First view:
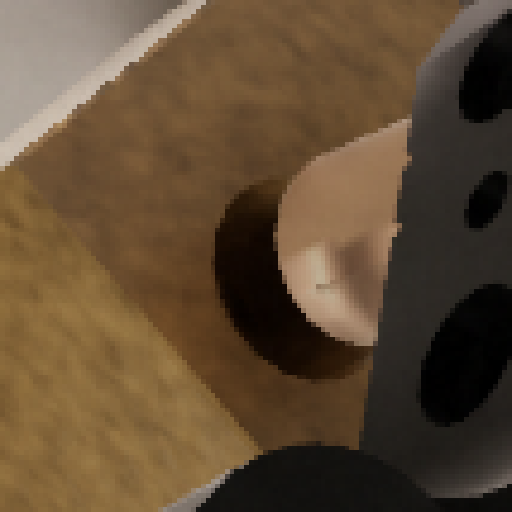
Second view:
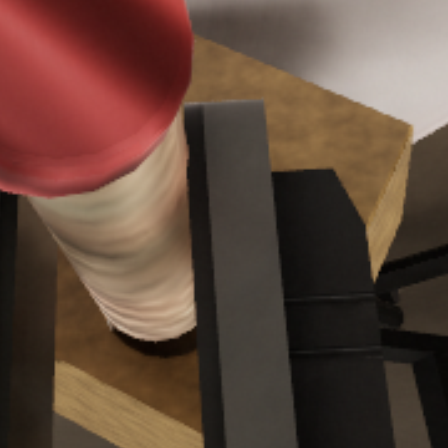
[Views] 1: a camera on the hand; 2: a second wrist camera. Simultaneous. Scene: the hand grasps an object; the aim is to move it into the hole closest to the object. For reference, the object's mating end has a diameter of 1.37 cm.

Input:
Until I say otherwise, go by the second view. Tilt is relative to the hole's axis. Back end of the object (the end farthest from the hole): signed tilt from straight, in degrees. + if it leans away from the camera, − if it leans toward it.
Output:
-8°
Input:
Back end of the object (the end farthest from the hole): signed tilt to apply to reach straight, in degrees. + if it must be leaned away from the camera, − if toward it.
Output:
8°
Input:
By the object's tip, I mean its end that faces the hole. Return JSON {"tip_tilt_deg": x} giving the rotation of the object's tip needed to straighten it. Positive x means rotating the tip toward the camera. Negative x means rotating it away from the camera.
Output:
{"tip_tilt_deg": 8}
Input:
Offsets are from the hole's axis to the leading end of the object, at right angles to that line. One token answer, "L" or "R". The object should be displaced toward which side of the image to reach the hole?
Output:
R
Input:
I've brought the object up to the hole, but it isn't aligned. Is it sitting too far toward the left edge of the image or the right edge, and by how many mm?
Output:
The left edge, 0.7 mm
